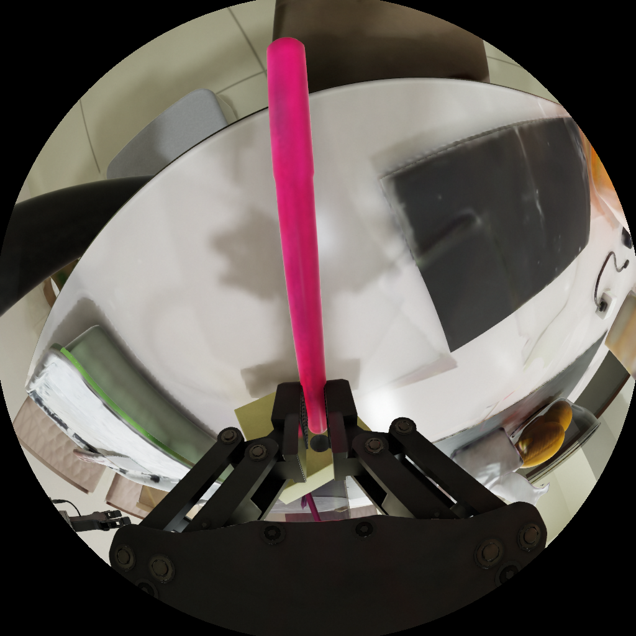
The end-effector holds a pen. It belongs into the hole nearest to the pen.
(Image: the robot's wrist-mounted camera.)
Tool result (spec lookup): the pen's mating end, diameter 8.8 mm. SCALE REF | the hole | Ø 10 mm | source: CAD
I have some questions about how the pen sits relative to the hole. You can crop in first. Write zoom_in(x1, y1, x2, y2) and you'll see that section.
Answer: zoom_in(280, 350, 410, 480)
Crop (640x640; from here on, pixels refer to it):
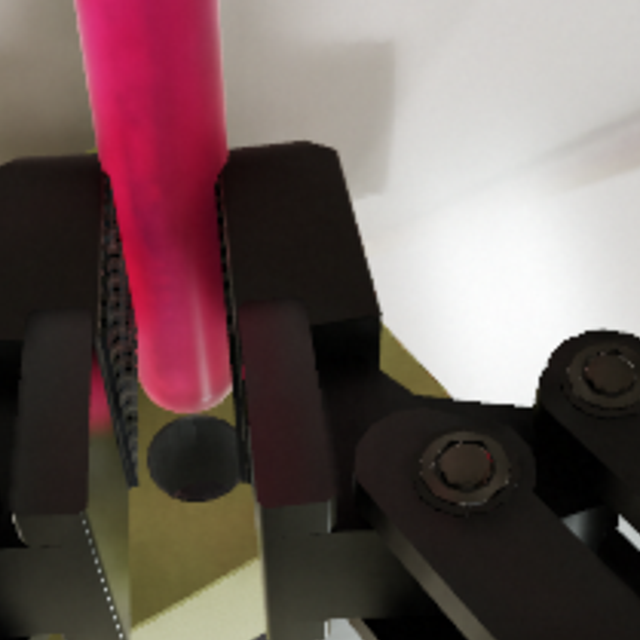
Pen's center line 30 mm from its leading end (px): (162, 142)
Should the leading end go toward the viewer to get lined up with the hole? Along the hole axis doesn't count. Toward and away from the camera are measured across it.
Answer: No
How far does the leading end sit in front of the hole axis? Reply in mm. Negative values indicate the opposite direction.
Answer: 3.9
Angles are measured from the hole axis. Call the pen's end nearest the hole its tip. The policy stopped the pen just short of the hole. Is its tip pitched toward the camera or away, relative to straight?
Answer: Its tip is pitched toward the camera.
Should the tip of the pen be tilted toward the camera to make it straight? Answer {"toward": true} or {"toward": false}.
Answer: {"toward": false}
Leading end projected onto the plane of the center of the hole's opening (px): (203, 489)
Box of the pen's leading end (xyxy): [142, 345, 236, 420]
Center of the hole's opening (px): (197, 457)
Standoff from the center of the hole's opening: 25.3 mm
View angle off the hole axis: 24°
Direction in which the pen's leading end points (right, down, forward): [0.06, 0.88, 0.48]
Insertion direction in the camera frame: [0.06, 0.83, 0.56]
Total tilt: 5°
